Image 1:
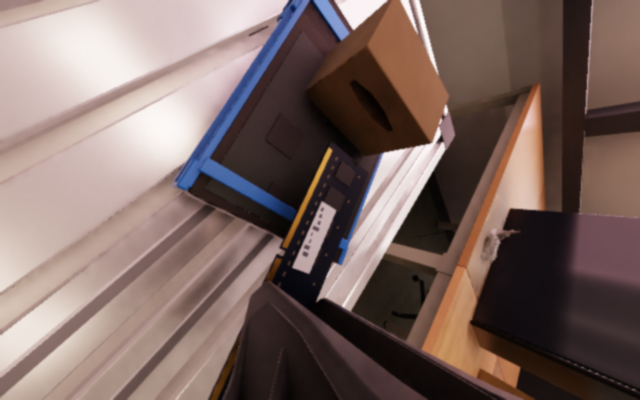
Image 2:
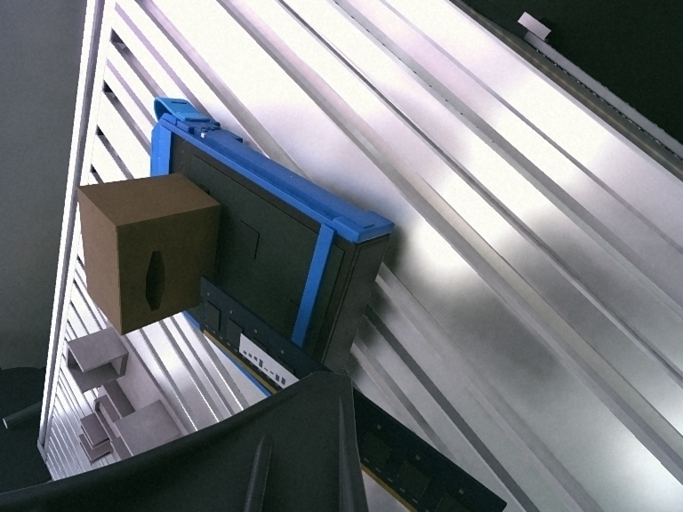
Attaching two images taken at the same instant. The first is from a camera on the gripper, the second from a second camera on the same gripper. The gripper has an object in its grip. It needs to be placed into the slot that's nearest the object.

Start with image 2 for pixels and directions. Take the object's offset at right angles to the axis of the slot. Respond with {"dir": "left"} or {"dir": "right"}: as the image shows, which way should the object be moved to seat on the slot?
{"dir": "left"}

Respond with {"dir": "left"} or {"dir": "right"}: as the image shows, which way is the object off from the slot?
{"dir": "right"}

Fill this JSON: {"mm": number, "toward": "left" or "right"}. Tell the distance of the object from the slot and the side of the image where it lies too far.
{"mm": 7.8, "toward": "right"}

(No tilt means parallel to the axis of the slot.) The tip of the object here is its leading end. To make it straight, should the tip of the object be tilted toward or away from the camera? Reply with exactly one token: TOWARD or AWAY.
TOWARD

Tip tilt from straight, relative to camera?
2° away from the camera.

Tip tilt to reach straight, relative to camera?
2° toward the camera.

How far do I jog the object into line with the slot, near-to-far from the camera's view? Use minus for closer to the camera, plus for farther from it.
+1.2 mm

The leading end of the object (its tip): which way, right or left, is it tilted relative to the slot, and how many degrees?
Left, 5°
